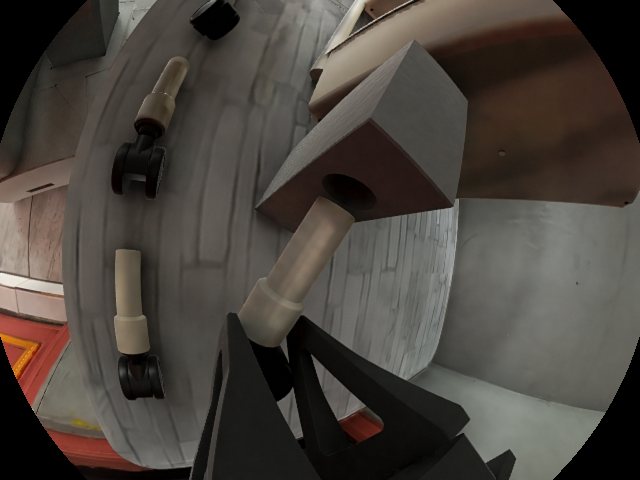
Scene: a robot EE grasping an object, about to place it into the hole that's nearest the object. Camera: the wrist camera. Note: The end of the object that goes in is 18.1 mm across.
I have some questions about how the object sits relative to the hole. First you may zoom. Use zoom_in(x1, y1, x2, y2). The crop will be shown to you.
zoom_in(190, 110, 480, 400)
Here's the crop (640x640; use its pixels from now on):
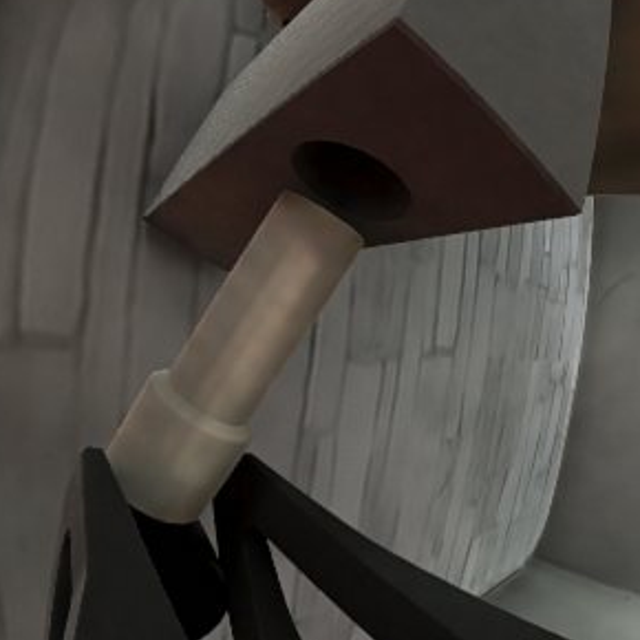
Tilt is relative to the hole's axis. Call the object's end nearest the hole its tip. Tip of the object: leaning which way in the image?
Right
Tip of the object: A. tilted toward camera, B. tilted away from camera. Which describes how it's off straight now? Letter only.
A
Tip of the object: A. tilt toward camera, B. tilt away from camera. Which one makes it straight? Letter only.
B
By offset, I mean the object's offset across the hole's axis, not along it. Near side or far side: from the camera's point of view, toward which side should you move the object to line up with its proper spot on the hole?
Near side
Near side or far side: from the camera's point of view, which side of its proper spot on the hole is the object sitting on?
Far side
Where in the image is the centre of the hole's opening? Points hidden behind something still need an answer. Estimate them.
x=350, y=183
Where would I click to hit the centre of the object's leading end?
x=324, y=215
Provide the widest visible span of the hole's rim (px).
132
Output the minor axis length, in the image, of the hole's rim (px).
62
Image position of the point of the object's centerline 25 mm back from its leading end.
x=241, y=345
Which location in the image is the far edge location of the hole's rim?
x=337, y=208
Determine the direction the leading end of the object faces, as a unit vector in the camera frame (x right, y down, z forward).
[0.54, -0.84, -0.04]
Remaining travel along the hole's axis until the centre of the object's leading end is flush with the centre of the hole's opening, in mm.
3.6 mm
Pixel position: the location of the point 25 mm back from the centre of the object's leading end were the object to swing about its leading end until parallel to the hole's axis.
x=254, y=355
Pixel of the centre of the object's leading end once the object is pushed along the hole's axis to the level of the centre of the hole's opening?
x=333, y=198
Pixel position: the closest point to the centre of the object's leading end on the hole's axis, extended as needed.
x=341, y=202
